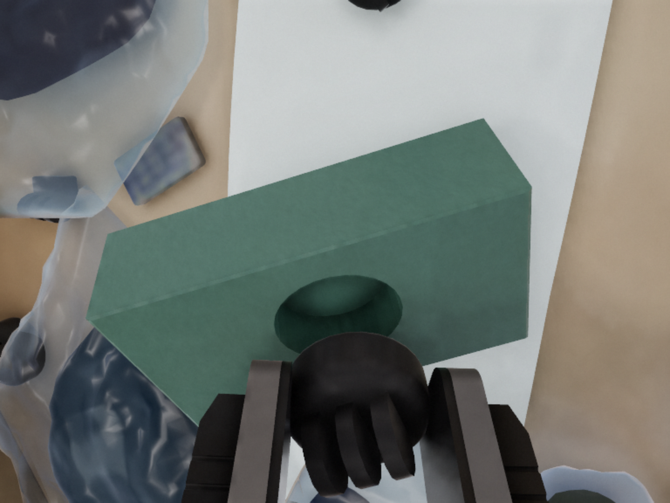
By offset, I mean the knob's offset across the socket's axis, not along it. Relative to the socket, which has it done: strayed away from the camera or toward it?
away
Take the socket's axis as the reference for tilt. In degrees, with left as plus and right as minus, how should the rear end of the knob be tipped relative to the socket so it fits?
-6°
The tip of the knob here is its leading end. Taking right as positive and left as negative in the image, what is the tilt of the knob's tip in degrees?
6°
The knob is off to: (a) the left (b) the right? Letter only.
b
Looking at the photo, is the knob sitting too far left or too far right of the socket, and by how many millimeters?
Too far right, 0.9 mm
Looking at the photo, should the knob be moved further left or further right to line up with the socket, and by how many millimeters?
Further left, 0.9 mm
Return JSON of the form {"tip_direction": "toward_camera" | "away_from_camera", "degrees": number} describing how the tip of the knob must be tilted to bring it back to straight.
{"tip_direction": "toward_camera", "degrees": 14}
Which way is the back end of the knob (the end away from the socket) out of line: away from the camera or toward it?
Toward it
